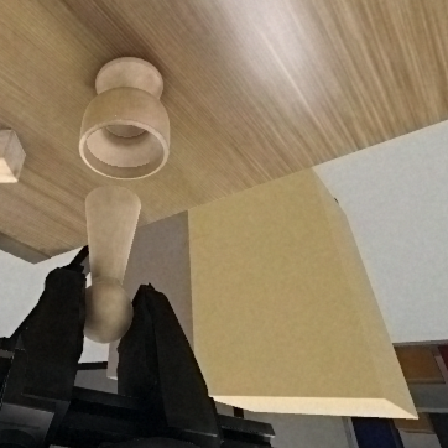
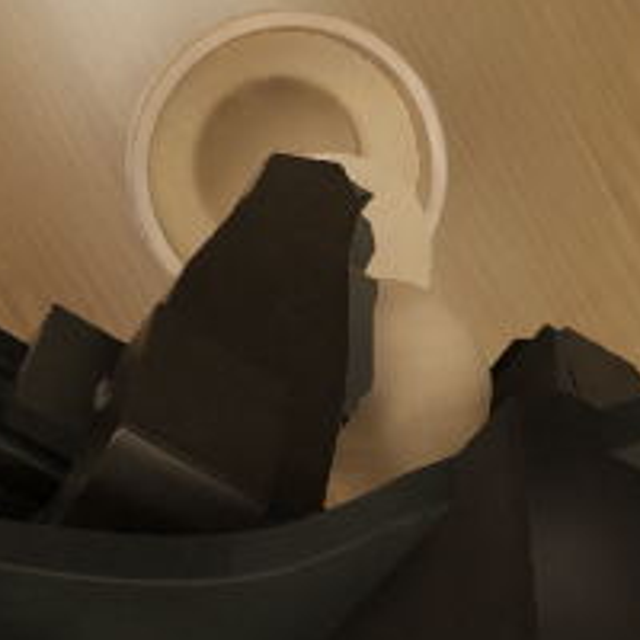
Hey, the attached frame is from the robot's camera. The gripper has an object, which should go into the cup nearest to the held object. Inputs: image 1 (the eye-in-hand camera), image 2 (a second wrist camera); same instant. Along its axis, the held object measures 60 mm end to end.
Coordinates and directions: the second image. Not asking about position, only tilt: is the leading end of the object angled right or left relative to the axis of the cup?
Right

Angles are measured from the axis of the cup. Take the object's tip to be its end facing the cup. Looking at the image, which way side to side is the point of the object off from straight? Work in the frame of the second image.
Right

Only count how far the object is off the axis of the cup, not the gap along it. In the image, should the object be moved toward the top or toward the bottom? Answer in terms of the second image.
Top

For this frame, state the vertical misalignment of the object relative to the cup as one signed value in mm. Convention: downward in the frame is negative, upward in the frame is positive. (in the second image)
-8 mm

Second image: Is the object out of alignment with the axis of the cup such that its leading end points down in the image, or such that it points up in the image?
Up
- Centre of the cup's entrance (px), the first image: (123, 153)
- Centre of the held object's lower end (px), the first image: (112, 203)
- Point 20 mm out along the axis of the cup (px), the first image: (120, 183)
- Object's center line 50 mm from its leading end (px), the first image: (104, 313)
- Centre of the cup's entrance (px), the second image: (291, 170)
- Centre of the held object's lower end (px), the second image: (330, 251)
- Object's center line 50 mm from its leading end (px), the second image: (379, 391)
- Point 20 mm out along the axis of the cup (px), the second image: (309, 180)
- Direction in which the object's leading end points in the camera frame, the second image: [-0.15, -0.09, 0.98]
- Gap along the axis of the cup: 37 mm
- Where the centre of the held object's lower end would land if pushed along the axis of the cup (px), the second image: (293, 220)
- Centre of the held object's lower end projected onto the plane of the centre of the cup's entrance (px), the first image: (119, 143)
